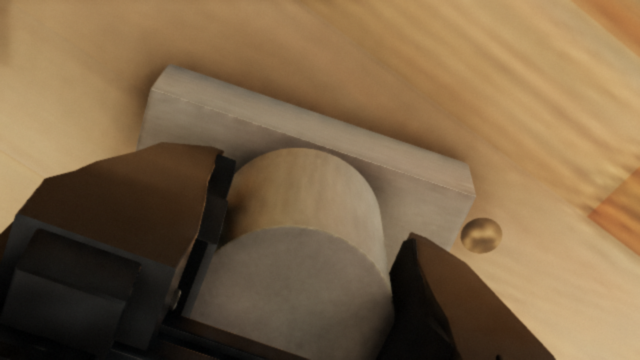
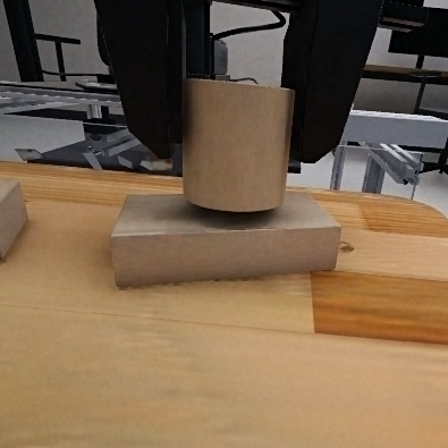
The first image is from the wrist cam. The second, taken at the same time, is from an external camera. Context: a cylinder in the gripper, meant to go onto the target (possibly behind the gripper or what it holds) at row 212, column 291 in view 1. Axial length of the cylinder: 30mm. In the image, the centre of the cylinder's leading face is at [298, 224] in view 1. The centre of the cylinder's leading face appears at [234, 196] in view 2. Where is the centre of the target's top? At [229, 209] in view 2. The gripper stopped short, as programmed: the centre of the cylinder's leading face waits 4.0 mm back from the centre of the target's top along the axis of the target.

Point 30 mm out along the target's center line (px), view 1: [273, 309]
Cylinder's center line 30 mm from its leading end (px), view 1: [290, 318]
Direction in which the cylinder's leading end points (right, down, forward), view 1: [0.01, -0.39, 0.92]
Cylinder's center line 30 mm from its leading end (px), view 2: [239, 85]
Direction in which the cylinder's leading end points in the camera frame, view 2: [-0.09, 0.93, 0.35]
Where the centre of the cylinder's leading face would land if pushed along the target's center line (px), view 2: [234, 208]
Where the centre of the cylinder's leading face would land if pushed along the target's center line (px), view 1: [300, 213]
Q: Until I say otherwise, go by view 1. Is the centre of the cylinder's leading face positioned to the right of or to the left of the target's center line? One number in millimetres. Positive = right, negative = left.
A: 2
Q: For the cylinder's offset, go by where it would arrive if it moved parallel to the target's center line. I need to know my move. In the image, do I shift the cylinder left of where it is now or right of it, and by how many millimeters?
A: Left of it, 2 mm
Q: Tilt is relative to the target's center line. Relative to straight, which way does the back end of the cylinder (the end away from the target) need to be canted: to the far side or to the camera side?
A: Far side
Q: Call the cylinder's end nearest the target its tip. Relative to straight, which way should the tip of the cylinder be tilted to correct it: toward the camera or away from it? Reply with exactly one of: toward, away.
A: toward
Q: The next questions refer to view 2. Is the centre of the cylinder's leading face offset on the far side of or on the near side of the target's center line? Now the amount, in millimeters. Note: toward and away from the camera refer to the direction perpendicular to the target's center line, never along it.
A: Far side, 1 mm
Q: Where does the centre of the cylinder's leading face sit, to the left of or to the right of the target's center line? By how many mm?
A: Right, 1 mm
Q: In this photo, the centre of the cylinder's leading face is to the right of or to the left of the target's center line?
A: Right
